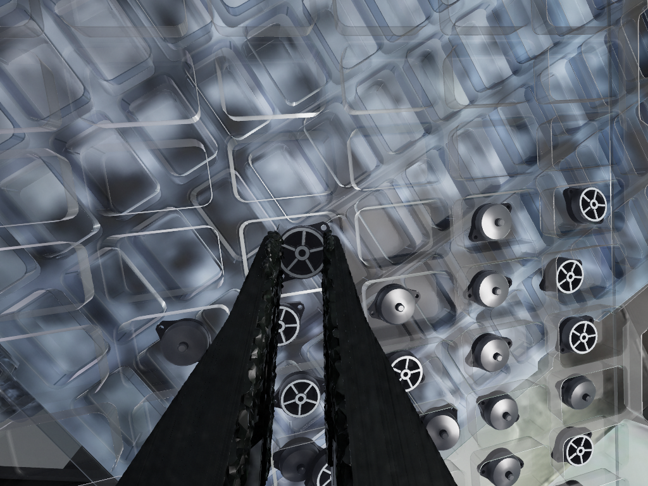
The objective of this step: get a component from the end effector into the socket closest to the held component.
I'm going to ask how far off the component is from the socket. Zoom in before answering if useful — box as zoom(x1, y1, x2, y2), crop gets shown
zoom(150, 130, 370, 350)
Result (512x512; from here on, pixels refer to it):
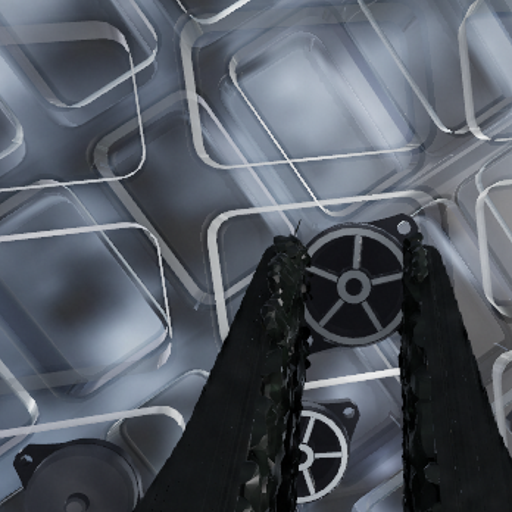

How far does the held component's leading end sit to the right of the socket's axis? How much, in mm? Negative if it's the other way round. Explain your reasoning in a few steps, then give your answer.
Leading end at [355, 282], socket at [333, 273]
Gap along the axis ≈ 15.0 mm
Pushed straight in, it lands at [344, 274]
Its miss has a component of 11.7 px right
Scale that way ≈ 5.63 px/mm
Offset = 11.7 / 5.63 = 2.1 mm
So: 2.1
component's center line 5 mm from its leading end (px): [354, 285]
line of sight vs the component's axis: 5°
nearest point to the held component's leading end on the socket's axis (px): [342, 281]
